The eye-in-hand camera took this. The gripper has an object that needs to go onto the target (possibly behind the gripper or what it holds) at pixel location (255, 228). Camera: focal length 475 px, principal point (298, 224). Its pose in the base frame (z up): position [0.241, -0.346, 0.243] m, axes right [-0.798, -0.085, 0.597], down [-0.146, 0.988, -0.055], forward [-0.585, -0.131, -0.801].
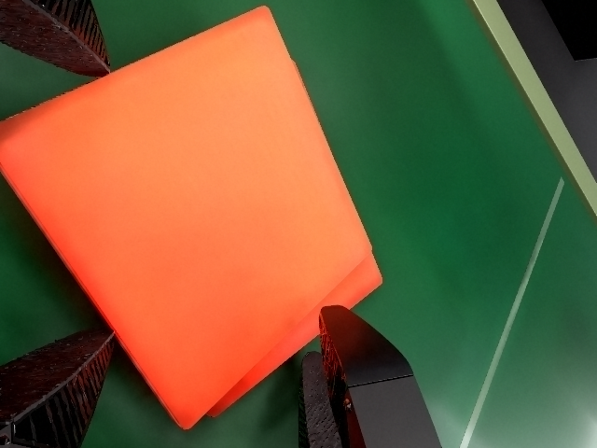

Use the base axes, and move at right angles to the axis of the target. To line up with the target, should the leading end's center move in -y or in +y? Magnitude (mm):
+y, 4.3 mm
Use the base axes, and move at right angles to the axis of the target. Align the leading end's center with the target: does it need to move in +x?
No
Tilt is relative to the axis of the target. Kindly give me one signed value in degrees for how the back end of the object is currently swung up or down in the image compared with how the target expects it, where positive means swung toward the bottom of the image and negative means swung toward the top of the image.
+7°
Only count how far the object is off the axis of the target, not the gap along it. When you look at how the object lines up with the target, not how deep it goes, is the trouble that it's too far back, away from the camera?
No
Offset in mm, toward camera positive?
26.7 mm
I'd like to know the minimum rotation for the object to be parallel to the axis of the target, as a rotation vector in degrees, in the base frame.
[6, 3, 0]
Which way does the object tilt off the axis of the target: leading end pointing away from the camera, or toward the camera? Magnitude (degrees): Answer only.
Toward, 1°
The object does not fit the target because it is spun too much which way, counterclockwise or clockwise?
counterclockwise
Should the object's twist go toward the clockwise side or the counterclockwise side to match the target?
clockwise
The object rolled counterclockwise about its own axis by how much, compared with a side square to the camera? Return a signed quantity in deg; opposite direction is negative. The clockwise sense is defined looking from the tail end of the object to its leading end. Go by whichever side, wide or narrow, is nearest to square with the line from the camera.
36
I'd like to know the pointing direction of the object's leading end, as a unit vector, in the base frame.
[0.05, -0.10, -0.99]
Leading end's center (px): (215, 208)
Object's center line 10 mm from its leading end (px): (226, 209)
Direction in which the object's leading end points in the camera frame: [-0.62, -0.06, 0.78]
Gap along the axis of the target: 10.9 mm
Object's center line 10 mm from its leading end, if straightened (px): (225, 206)
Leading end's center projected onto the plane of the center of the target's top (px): (204, 210)
